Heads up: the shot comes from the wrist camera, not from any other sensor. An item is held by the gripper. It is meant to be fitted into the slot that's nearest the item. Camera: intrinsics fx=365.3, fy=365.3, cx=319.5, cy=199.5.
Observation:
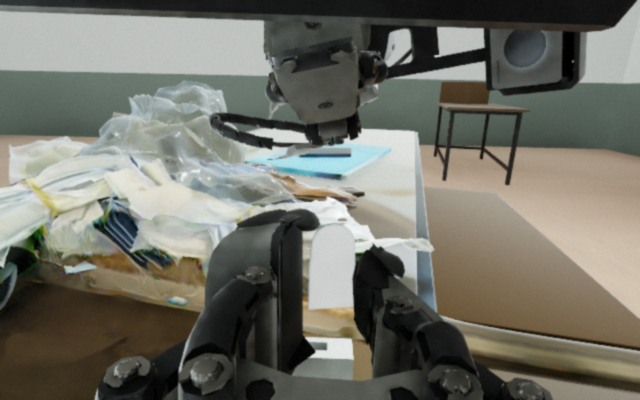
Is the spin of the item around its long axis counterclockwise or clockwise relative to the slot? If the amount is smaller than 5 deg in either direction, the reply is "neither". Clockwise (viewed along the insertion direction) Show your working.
Across its leading end, its midline runs from [307, 309] to [353, 306]
Matched to the slot, that would run from [307, 306] to [354, 308]
So it's rolled about 11° counterclockwise
So: counterclockwise
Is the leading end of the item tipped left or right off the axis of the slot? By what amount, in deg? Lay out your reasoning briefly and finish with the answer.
Leading end at [330, 307]
30 mm back along its center line: [333, 240]
If it were straight, that would be at [333, 241]
The difference has a component of 0.4 px right
At about 2.51 px/mm, that's 0.4 / 2.51 = 0.2 mm
Its upper end leans asin(0.2 / 30) = 0° that way
So: 0 deg
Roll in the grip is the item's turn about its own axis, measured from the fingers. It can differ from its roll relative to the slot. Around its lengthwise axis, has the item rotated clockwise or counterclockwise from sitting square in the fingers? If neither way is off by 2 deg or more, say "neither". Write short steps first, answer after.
Across its leading end, its midline runs from [307, 309] to [353, 306]
Square in the fingers, that would run from [307, 306] to [354, 308]
So it's rolled about 11° counterclockwise
So: counterclockwise
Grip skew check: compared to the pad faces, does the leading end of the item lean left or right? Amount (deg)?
0 deg
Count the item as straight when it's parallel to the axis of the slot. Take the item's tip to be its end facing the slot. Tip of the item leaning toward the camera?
Yes
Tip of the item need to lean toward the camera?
No
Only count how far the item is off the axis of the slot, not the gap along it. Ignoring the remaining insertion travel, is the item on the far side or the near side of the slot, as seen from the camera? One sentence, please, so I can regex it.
It is on the near side.
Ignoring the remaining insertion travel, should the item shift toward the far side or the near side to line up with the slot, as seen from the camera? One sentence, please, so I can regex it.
It should shift toward the far side.
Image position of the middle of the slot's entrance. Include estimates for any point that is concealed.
[302, 345]
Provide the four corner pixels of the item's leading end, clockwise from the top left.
[307, 307], [352, 304], [353, 307], [308, 310]
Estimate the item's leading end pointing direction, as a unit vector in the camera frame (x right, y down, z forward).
[-0.03, 0.97, 0.25]
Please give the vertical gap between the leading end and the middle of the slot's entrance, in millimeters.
26.7
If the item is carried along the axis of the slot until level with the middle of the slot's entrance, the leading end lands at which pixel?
[329, 360]
